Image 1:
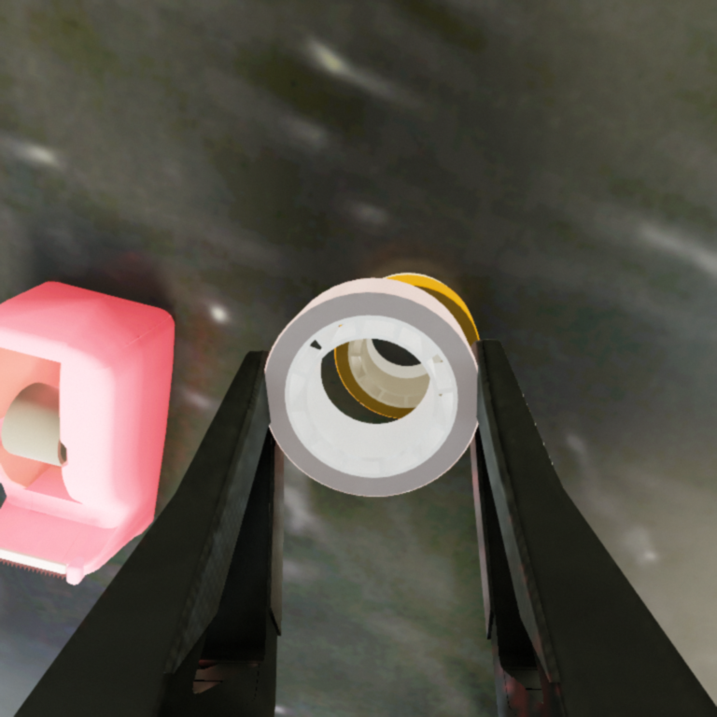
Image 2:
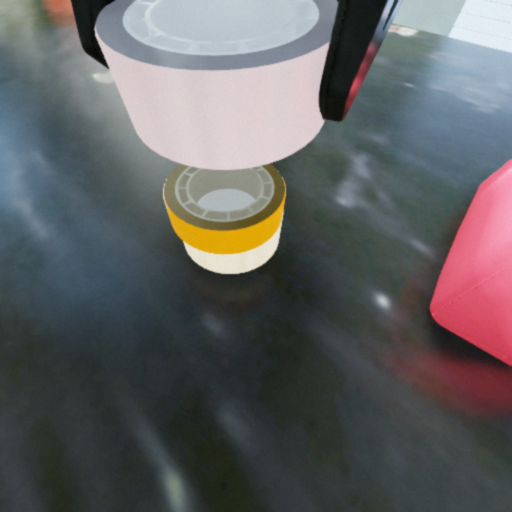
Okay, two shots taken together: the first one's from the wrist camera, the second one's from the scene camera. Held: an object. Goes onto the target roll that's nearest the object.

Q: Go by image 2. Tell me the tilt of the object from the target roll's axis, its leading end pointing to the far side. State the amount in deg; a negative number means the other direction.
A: 4
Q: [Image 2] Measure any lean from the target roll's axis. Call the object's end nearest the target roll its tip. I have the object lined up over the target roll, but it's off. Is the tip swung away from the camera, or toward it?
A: Away from the camera.
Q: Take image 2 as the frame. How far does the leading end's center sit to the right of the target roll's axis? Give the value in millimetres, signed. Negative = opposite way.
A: 2.8
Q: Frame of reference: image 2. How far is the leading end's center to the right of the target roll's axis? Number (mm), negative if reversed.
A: 2.8
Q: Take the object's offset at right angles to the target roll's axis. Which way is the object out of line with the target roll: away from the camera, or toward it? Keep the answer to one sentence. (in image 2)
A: It is out of line toward the camera.
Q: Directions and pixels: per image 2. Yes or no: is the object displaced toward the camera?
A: Yes
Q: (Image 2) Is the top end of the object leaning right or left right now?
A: Left
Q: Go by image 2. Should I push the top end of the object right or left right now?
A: Right
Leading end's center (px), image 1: (375, 373)
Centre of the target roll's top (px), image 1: (406, 355)
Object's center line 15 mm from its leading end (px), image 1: (370, 396)
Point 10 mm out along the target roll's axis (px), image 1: (406, 368)
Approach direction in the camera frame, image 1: [0.09, -0.37, 0.93]
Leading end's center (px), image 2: (230, 105)
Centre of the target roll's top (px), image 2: (225, 185)
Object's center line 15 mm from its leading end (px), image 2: (223, 25)
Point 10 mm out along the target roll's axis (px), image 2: (223, 160)
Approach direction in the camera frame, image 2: [-0.03, 0.58, 0.81]
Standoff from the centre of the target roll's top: 31.6 mm
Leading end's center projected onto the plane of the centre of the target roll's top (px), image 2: (234, 205)
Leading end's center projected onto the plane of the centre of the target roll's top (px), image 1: (381, 330)
